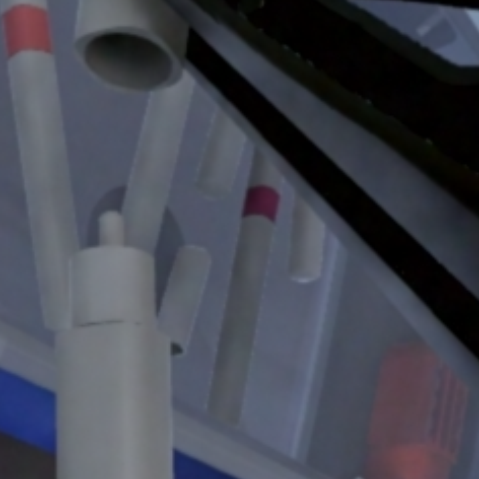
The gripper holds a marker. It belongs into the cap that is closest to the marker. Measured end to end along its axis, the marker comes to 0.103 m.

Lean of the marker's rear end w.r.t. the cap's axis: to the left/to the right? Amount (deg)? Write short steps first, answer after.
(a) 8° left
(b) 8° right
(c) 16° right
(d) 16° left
Leading end at (111, 211)
20 mm back along its center line: (113, 373)
If it were straight, that would be at (89, 371)
The difference has a component of 24.6 px to the right
At about 8.39 px/mm, that's 24.6 / 8.39 = 2.9 mm
Its rear end leans asin(2.9 / 20) = 8° that way, so its leading end points to the left
So: b

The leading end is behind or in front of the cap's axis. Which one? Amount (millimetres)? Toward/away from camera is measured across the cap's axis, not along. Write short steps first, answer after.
Leading end at (111, 211), cap at (128, 62)
Gap along the axis ≈ 19.0 mm
Pushed straight in, it lands at (131, 65)
Its miss has a component of 3.1 px away from the viewer
Scale that way ≈ 4.82 px/mm
Offset = 3.1 / 4.82 = 0.6 mm
So: Behind, 0.6 mm

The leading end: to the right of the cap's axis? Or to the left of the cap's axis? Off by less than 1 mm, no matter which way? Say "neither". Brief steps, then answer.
Leading end at (111, 211), cap at (128, 62)
Gap along the axis ≈ 19.0 mm
Pushed straight in, it lands at (131, 65)
Its miss has a component of 3.1 px to the right
Scale that way ≈ 8.14 px/mm
Offset = 3.1 / 8.14 = 0.4 mm
So: neither

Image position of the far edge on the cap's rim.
(125, 87)

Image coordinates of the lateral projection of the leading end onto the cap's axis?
(108, 208)
